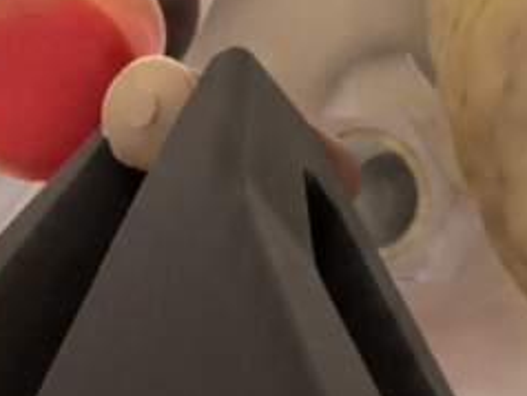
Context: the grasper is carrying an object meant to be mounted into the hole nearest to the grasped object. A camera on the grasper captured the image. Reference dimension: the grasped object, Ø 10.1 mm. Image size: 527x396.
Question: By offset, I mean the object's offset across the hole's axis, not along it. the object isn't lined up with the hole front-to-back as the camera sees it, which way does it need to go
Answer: forward, toward the camera
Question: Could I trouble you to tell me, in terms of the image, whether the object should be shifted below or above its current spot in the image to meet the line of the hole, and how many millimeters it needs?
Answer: Below, 0.9 mm
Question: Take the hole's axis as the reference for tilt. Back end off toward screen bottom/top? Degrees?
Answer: Toward screen top, 1.8°
